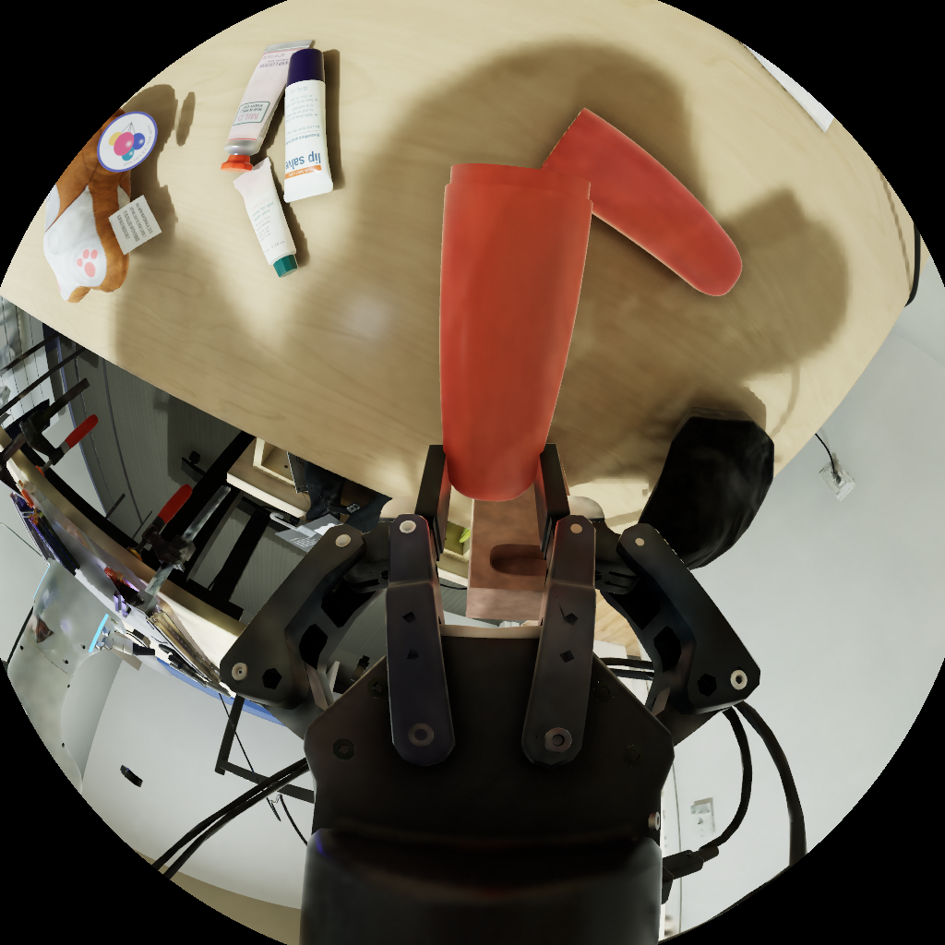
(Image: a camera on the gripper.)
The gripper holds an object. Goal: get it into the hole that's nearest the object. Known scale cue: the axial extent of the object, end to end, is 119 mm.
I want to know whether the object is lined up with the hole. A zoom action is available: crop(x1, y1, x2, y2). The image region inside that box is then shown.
crop(250, 160, 760, 670)
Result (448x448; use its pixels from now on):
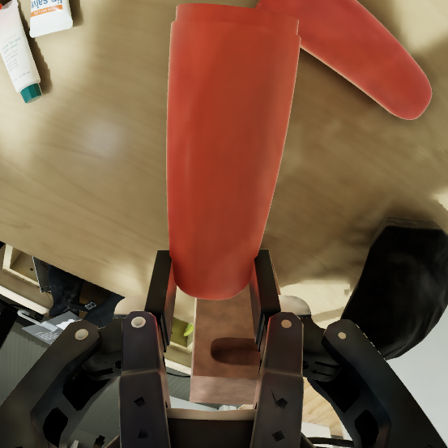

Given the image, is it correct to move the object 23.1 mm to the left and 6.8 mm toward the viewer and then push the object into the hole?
Not yet. That move goes the wrong way. Swing the object's tail end 2 degrees toward the viewer, pivoting on its leading end. Shift the object 23.1 mm to the right and 6.8 mm toward the viewer. Then push it straight in.
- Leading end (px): (208, 294)
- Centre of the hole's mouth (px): (243, 351)
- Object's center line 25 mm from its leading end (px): (214, 249)
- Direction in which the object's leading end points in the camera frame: [-0.06, 0.80, 0.60]
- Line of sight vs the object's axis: 50 degrees
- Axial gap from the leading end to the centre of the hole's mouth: 27.9 mm
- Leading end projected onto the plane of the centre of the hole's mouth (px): (203, 332)
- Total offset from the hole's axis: 24.1 mm
